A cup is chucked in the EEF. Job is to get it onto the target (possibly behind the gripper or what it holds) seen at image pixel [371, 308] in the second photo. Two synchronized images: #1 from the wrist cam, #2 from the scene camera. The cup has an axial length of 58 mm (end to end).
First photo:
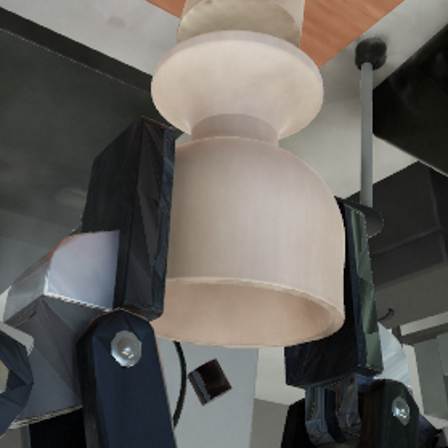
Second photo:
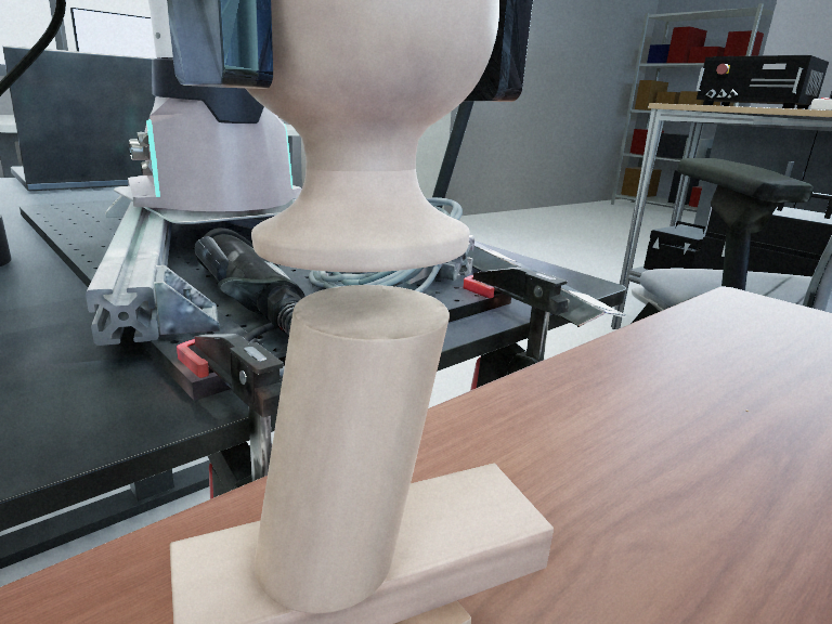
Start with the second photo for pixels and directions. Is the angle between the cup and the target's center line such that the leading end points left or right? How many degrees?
right, 2 degrees
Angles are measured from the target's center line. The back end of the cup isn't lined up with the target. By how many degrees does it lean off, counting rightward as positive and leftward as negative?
-2°
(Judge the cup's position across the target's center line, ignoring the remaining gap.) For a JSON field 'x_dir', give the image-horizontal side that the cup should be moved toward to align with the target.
right
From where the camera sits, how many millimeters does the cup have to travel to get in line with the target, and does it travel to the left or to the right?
2.1 mm, to the right
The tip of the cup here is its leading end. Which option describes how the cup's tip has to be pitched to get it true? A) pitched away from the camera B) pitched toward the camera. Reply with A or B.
A
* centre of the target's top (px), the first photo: (238,42)
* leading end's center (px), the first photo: (237,85)
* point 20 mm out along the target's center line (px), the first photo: (237,105)
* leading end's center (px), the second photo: (362,248)
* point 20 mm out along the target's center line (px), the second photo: (374,209)
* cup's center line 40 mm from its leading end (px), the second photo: (358,21)
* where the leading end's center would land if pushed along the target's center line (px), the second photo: (361,306)
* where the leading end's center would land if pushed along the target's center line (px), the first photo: (237,49)
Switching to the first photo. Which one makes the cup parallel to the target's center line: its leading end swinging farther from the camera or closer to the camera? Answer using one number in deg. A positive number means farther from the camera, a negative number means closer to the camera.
3
